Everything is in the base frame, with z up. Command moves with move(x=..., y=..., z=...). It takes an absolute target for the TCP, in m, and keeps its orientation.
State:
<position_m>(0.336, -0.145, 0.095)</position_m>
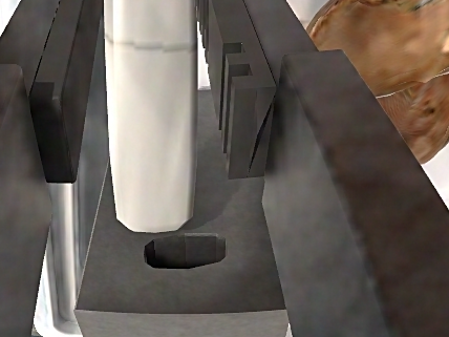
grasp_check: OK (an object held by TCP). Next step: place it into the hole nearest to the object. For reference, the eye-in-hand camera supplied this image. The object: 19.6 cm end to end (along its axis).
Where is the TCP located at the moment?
(0.336, -0.145, 0.095)
